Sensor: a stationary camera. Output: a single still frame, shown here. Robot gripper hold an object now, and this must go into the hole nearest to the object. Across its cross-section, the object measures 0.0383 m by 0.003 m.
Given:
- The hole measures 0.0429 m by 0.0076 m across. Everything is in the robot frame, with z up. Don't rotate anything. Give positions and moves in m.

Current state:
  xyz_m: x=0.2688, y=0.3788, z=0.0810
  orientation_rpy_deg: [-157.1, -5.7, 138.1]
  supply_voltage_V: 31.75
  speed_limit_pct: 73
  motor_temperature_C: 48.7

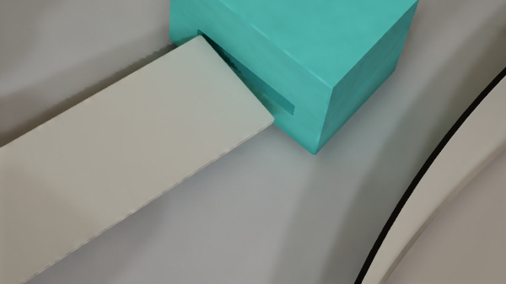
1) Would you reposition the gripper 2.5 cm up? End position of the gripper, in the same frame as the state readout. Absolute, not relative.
x=0.2688, y=0.3788, z=0.1060
